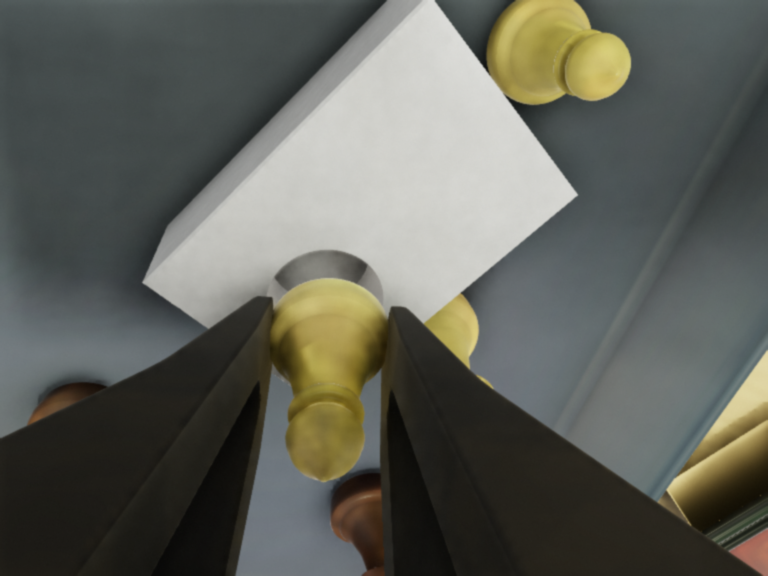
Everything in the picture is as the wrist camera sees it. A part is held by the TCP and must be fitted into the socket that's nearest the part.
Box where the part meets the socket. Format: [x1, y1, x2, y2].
[80, 170, 470, 560]
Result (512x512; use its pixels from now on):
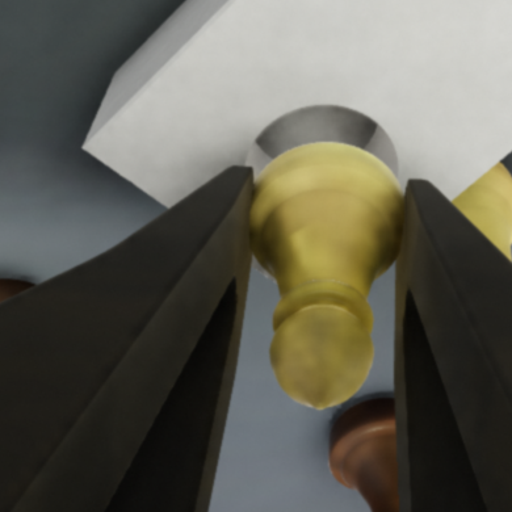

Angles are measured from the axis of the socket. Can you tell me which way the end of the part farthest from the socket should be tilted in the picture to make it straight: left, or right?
Right

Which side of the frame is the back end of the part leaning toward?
Left

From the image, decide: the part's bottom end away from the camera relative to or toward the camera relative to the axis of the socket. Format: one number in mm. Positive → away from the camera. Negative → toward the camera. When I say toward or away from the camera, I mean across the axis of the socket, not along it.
-0.5

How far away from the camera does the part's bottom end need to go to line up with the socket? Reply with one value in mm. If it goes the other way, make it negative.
0.5

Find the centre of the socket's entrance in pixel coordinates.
[322, 174]

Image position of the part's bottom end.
[327, 208]

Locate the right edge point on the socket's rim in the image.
[398, 163]

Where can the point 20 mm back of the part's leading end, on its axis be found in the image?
[323, 305]

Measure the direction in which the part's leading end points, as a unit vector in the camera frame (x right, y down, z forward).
[-0.06, -0.49, 0.87]

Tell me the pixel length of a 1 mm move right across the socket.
6.7

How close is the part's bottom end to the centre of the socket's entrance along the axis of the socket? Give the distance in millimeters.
10.0 mm

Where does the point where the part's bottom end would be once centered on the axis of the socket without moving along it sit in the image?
[327, 211]

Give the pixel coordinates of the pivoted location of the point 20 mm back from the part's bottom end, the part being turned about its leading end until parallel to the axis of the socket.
[341, 305]

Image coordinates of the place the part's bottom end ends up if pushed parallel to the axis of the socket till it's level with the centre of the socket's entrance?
[322, 171]

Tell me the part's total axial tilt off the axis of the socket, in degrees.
5.6
